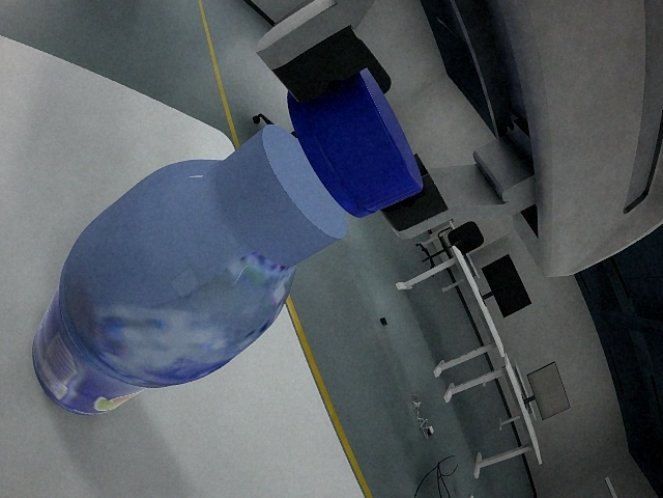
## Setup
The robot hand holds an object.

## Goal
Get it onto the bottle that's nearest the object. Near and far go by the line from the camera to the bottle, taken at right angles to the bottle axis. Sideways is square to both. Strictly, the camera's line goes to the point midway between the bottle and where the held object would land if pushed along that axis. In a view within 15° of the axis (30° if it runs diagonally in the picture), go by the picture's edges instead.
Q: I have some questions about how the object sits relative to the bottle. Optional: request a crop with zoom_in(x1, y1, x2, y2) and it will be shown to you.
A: zoom_in(190, 30, 480, 320)
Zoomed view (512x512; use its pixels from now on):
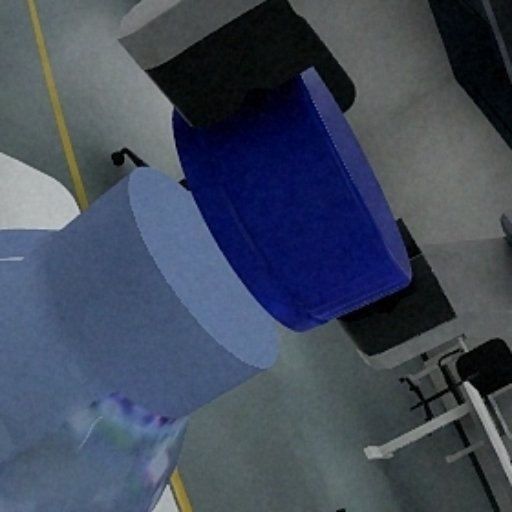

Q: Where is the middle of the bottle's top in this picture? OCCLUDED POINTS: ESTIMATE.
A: [210, 262]

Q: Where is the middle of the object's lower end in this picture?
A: [250, 209]

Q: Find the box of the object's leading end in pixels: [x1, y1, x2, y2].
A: [170, 95, 314, 333]

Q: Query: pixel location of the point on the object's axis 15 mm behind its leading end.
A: [339, 165]

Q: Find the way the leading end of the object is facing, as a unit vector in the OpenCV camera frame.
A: [-0.85, 0.34, 0.41]

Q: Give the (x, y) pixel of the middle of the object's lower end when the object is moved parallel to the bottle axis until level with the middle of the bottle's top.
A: [208, 239]

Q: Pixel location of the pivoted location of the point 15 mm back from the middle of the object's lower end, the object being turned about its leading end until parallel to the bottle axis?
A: [333, 154]

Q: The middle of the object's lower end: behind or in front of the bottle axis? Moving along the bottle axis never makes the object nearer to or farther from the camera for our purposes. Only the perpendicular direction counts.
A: behind

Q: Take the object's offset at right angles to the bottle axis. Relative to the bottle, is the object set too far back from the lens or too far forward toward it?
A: Too far back from the lens, 6.0 mm.

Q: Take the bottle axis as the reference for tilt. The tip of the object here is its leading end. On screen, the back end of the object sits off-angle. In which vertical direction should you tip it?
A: Up

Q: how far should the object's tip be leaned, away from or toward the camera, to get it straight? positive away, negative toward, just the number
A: -4°

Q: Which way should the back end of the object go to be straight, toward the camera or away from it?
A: Away from the camera, by 4°.
